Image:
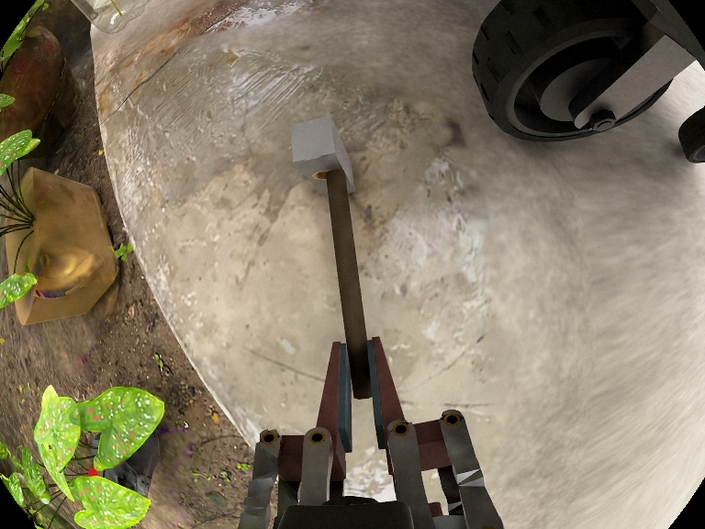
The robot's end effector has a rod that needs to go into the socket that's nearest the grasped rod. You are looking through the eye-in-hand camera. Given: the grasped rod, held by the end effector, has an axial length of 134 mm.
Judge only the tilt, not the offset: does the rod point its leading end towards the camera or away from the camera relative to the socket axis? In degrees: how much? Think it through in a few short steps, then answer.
If it were straight, the rod would be seen about 66° from end-on
It's seen about 66° from end-on
Its back end leans 66 - 66 = 0°
Final answer: 0°

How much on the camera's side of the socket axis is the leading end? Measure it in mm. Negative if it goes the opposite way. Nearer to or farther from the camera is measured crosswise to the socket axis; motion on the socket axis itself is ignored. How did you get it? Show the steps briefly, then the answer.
Leading end at (335, 172), socket at (326, 175)
Gap along the axis ≈ 3.1 mm
Pushed straight in, it lands at (334, 168)
Its miss has a component of 6.0 px towards the camera
Scale that way ≈ 0.64 px/mm
Offset = 6.0 / 0.64 = 9.4 mm
Final answer: 9.4

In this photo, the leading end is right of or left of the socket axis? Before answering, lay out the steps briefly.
Leading end at (335, 172), socket at (326, 175)
Gap along the axis ≈ 3.1 mm
Pushed straight in, it lands at (334, 168)
Its miss has a component of 9.4 px right
Scale that way ≈ 1.61 px/mm
Offset = 9.4 / 1.61 = 5.8 mm
Final answer: Right

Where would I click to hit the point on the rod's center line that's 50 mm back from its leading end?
(345, 253)

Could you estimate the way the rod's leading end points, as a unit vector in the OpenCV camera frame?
[-0.13, -0.99, 0.09]

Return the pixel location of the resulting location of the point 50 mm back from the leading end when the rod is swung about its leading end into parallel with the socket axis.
(345, 253)
